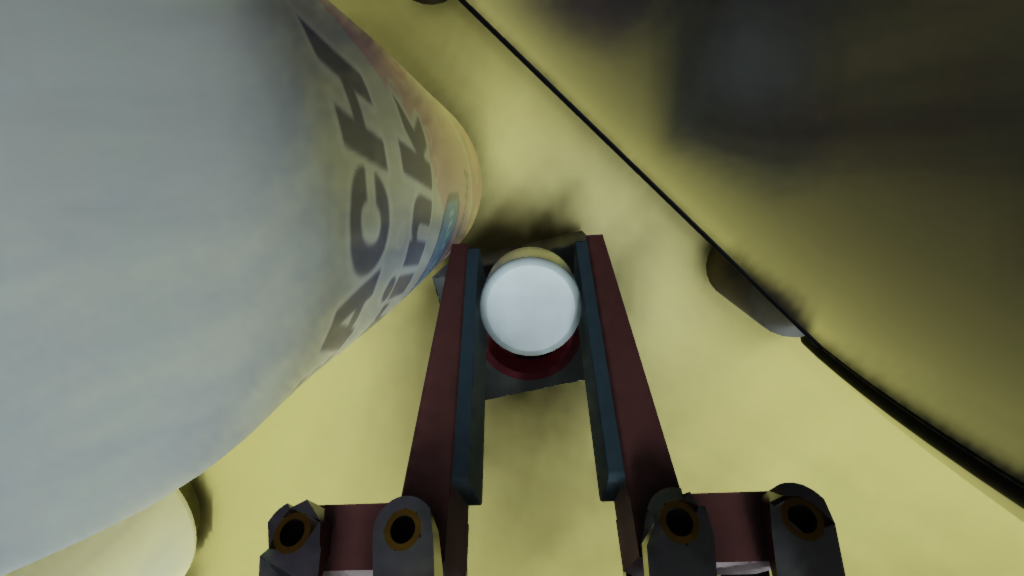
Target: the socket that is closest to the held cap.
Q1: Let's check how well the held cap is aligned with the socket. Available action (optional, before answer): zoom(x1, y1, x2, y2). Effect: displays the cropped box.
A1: zoom(420, 110, 770, 460)
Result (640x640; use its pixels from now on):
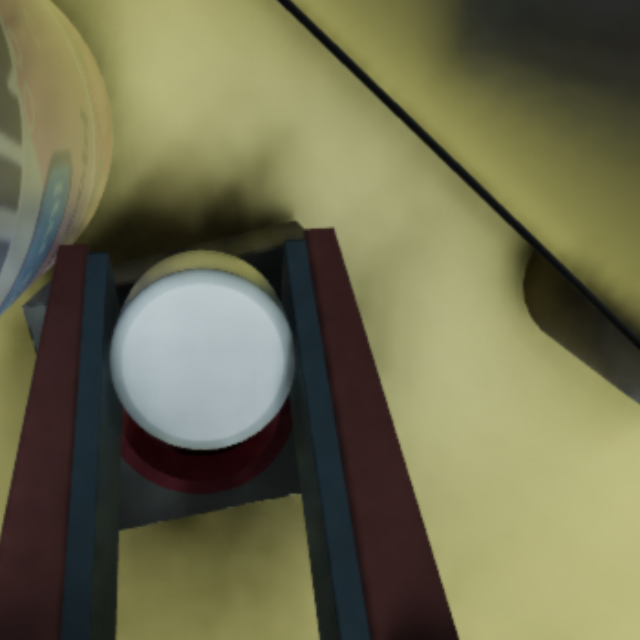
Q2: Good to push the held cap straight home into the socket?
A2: Not yet. Move the held cap 18 mm away from the viewer. Then guide it straight in.
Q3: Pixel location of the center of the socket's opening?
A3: (198, 405)
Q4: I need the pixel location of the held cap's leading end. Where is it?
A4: (202, 332)
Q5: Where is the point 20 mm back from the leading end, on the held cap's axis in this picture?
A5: (202, 363)
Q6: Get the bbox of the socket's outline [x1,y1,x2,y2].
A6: [116, 325, 280, 480]
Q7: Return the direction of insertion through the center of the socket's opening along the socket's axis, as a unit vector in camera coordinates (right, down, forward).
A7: [0.05, -0.23, 0.97]
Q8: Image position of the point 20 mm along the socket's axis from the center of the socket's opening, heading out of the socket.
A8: (196, 445)
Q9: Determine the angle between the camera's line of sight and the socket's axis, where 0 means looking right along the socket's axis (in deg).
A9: 19 degrees
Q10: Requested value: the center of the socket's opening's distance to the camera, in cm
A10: 14.9 cm
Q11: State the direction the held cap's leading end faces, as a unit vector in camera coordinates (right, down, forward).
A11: [0.04, -0.20, 0.98]
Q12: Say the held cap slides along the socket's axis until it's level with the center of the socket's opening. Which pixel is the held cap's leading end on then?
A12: (203, 308)
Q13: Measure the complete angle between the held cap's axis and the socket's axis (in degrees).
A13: 2 degrees
